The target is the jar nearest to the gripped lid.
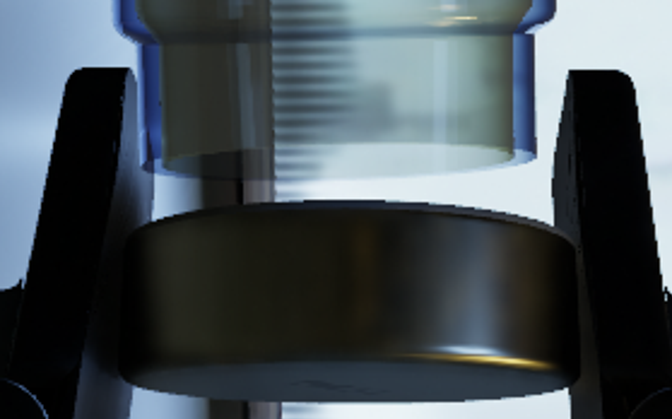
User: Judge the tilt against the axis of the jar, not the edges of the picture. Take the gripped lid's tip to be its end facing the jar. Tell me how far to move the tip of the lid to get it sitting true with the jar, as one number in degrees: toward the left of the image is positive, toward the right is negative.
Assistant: 2°

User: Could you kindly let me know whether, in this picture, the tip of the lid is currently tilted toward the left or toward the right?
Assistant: The tip is tilted toward the right.

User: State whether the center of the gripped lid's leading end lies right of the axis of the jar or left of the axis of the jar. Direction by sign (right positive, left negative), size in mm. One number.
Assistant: 1

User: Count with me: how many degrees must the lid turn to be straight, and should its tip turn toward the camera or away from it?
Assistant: 19 degrees, toward the camera.

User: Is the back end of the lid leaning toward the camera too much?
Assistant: Yes

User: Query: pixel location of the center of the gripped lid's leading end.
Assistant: [349, 246]

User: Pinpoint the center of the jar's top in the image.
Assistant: [334, 39]

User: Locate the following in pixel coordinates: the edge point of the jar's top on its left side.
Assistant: [122, 45]

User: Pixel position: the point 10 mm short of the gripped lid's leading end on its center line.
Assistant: [348, 347]

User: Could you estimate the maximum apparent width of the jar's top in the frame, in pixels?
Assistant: 426 px

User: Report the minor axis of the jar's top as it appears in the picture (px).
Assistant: 6 px

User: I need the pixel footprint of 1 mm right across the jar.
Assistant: 10.0

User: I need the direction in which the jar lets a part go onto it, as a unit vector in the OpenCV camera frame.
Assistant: [-0.03, -1.00, -0.03]

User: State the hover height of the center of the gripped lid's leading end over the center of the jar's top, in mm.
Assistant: 21 mm

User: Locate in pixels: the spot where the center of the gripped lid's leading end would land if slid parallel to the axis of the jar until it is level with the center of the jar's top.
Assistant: [343, 39]

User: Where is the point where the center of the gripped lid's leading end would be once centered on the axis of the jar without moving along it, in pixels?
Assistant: [340, 246]
